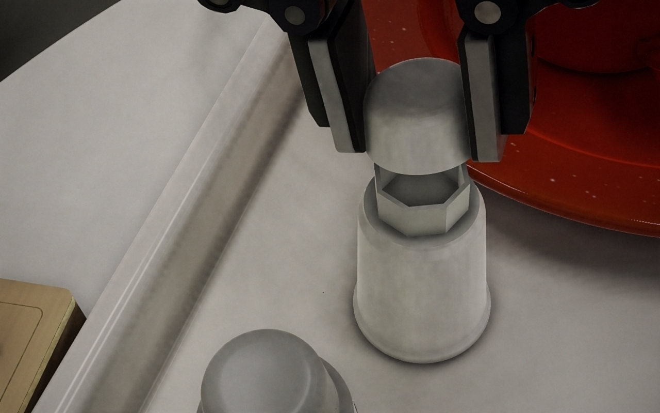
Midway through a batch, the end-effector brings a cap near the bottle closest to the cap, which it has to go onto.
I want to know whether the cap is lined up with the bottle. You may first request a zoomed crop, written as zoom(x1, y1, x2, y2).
zoom(340, 20, 540, 220)
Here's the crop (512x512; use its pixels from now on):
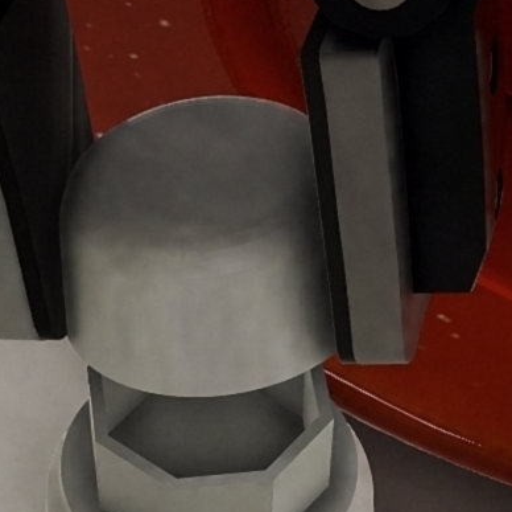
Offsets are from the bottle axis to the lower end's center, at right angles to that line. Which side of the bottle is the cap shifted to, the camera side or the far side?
The far side, 5.0 mm.
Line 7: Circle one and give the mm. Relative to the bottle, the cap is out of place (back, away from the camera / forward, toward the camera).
Back, away from the camera, 5.0 mm
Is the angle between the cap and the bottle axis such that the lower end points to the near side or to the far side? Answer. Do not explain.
near side
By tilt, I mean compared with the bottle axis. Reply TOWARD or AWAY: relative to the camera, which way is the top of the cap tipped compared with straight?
AWAY
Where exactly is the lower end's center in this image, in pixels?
(218, 292)
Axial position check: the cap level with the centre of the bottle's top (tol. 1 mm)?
no
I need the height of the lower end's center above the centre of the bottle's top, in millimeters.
9.8 mm
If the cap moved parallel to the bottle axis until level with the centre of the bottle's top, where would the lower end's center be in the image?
(218, 355)
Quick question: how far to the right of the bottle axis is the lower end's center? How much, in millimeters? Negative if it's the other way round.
1.1
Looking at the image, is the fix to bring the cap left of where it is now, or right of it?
The fix is to bring it left.
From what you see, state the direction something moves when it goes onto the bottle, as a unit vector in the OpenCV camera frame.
[0.09, 0.61, 0.79]
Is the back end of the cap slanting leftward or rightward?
It slants leftward.
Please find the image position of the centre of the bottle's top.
(208, 392)
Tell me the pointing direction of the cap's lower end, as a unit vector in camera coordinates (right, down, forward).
[0.19, 0.73, 0.66]
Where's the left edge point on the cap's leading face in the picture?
(63, 308)
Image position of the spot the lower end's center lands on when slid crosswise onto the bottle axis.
(207, 329)
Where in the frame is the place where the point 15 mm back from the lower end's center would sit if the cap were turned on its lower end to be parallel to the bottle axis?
(218, 187)
